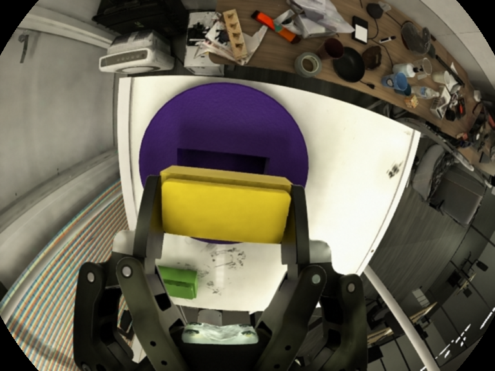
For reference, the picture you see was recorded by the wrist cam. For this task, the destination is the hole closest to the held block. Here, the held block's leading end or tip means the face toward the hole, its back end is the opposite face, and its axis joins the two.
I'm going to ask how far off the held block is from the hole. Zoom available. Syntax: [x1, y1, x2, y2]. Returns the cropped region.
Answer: [100, 80, 300, 280]
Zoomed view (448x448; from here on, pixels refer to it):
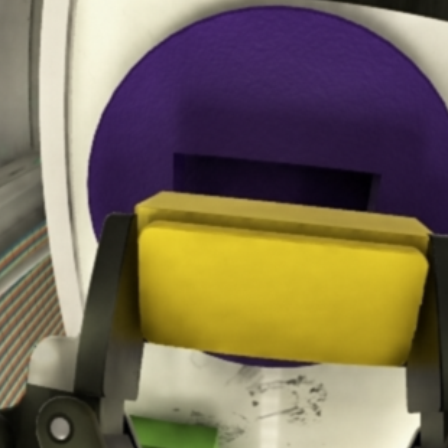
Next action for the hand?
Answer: Swing the held block's back end 9 degrees away from the camera, pivoting on its leading end. Shift the held block 5.2 mm left. Then guide it straight in.
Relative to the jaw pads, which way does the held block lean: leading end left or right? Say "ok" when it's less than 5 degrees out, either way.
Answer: ok
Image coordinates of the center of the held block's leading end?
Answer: (282, 265)
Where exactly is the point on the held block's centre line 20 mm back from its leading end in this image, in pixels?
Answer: (279, 296)
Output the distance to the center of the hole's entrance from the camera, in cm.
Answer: 14.1 cm
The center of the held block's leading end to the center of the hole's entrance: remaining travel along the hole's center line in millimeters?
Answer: 34.9 mm
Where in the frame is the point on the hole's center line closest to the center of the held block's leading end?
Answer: (261, 262)
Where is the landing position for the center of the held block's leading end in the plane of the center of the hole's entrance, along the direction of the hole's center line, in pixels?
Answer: (287, 215)
